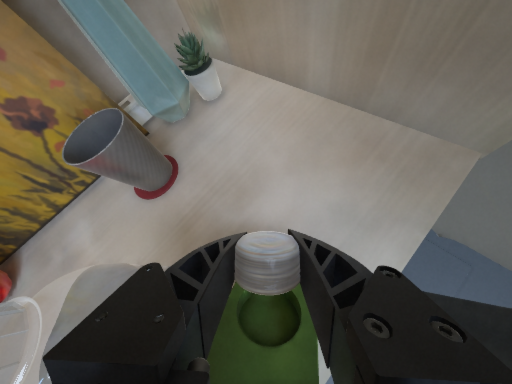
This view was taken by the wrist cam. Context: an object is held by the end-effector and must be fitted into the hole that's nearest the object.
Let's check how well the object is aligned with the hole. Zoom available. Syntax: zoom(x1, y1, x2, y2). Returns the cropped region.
zoom(160, 194, 350, 384)
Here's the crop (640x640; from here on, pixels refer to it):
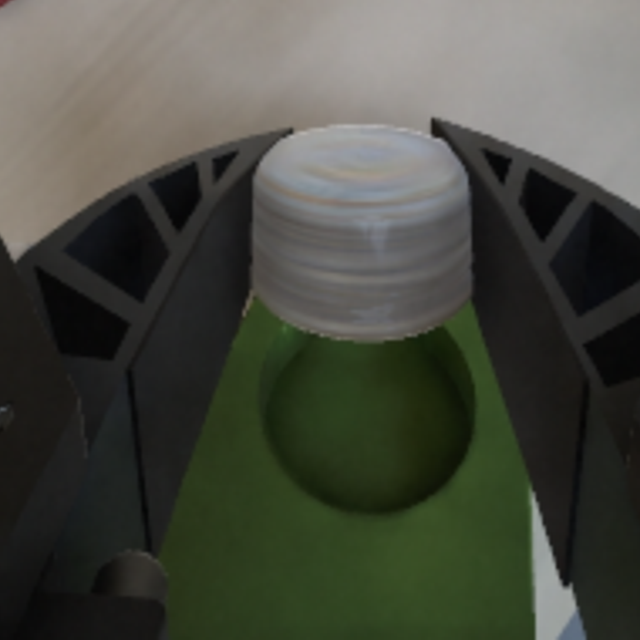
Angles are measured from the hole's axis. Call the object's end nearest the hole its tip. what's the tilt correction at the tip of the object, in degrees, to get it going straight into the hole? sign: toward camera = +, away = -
-17°
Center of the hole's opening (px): (365, 383)
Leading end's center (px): (361, 265)
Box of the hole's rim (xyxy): [258, 291, 476, 514]
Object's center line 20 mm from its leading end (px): (360, 160)
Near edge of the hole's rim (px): (367, 515)
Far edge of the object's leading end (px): (361, 213)
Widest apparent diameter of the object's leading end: 228 px
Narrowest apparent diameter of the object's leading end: 130 px
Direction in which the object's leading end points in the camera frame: [0.02, 1.00, 0.09]
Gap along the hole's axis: 33 mm
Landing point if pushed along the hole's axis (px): (363, 386)
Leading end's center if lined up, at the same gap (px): (364, 263)
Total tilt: 17 degrees
